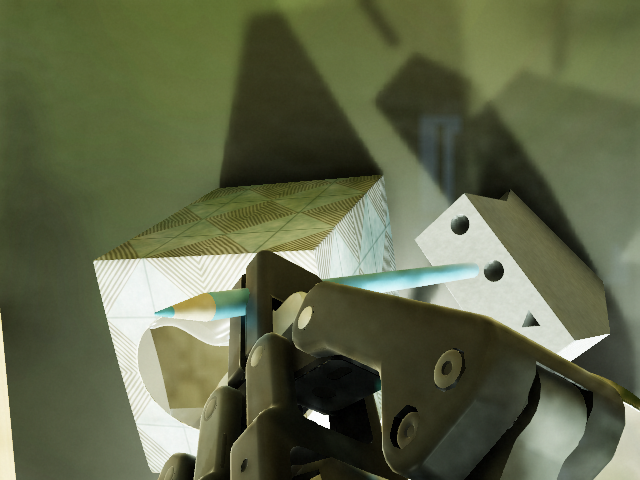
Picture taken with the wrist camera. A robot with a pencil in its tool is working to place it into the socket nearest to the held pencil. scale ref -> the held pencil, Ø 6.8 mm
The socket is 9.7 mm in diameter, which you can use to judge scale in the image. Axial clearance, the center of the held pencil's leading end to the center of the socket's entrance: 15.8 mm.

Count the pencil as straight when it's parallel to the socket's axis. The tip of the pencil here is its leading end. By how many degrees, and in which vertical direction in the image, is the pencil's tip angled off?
4° up

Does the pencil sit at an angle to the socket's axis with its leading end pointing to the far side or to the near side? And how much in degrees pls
far side, 4 degrees

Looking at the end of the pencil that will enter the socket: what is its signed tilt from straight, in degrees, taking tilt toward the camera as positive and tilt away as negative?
-4°

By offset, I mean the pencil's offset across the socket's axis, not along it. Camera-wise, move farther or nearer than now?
Nearer

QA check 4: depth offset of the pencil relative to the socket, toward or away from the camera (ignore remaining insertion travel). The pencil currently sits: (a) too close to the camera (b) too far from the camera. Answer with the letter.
b
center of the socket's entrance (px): (493, 270)
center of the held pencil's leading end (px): (472, 269)
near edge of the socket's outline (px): (504, 271)
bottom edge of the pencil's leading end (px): (472, 277)
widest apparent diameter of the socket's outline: 22 px
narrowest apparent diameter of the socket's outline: 20 px
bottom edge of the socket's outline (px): (493, 281)
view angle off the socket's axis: 25 degrees
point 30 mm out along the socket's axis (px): (461, 270)
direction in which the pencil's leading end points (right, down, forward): [0.58, -0.02, 0.81]
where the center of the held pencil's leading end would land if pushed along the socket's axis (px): (489, 269)
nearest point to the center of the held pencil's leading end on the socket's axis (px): (477, 270)
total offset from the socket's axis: 2.2 mm
